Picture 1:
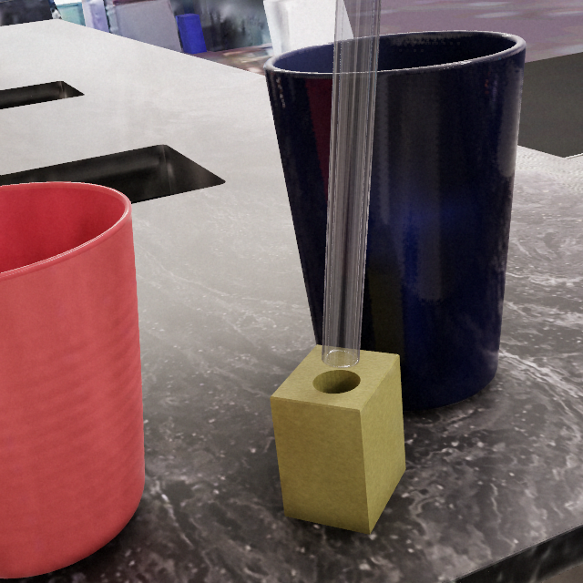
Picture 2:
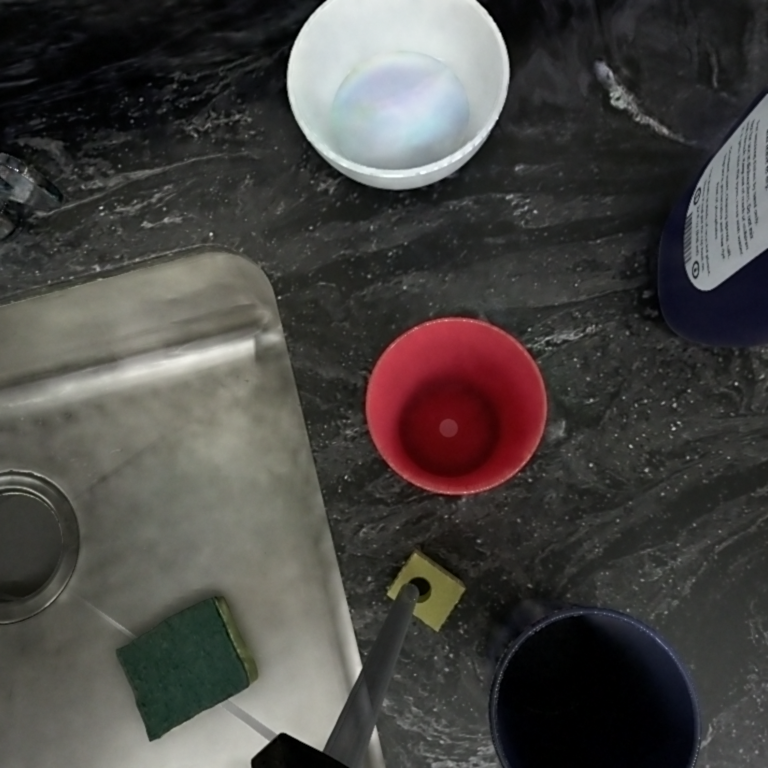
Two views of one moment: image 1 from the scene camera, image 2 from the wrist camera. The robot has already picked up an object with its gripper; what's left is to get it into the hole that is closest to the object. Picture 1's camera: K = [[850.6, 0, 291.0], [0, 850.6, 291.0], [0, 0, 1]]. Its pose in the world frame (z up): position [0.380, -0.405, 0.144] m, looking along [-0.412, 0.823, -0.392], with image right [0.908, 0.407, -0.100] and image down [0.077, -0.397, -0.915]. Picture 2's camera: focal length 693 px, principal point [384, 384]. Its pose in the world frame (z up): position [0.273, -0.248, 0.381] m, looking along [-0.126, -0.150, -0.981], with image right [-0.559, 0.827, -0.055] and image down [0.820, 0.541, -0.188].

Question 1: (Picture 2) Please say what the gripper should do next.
Tilt the object's back end 4.0° right and 6.2° up in the image, pivoting on its leading end. Move the object 4.5 mm right. Then guide it straight in.
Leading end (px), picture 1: [340, 358]
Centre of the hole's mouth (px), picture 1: [336, 381]
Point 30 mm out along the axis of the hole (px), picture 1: [326, 272]
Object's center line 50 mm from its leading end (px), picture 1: [350, 162]
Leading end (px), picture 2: [408, 593]
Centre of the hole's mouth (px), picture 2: [418, 590]
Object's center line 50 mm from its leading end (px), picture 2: [397, 621]
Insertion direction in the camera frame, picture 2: [0.06, 0.19, 0.98]
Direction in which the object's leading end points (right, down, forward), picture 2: [0.12, 0.08, 0.99]
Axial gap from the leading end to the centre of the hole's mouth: 8.6 mm
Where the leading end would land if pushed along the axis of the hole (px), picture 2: [409, 591]
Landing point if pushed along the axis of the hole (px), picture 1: [343, 389]

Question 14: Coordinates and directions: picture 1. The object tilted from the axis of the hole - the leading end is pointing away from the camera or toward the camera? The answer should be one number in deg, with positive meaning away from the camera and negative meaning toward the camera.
2.8
